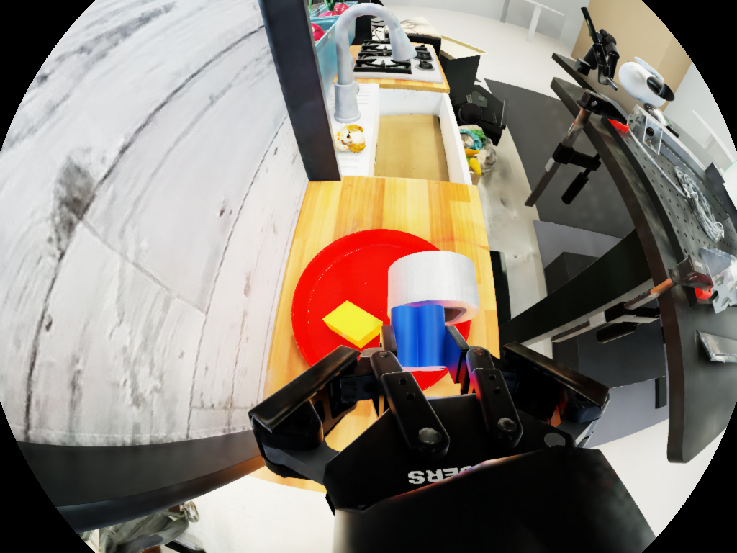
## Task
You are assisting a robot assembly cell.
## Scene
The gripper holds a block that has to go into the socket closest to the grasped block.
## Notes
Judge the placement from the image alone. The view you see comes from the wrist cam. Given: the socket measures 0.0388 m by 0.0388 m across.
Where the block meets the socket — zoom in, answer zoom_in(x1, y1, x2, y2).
zoom_in(330, 210, 510, 390)
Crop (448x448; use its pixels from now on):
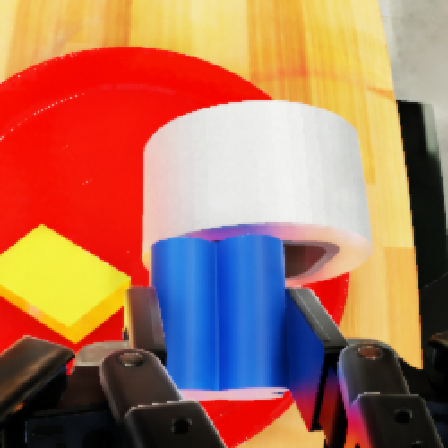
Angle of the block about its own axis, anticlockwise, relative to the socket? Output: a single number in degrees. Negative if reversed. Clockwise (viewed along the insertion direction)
11.2
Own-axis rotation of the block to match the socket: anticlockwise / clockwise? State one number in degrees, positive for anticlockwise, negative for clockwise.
-11.2
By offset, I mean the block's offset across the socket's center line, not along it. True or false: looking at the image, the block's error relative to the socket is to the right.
False
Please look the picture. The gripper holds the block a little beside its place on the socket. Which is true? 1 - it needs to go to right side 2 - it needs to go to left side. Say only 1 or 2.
1
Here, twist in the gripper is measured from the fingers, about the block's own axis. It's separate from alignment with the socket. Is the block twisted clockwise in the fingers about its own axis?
no
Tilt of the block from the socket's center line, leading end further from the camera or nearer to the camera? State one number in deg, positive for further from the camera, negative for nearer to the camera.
0.3
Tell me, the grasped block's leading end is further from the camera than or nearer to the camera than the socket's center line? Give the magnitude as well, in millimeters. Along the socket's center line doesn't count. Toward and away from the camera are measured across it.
nearer, 26 mm
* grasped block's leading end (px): (217,255)
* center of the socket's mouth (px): (257,262)
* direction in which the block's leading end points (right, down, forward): [0.04, -0.91, 0.42]
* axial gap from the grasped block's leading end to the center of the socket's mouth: 5 mm
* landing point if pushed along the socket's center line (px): (216,239)
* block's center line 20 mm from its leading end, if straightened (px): (218,326)
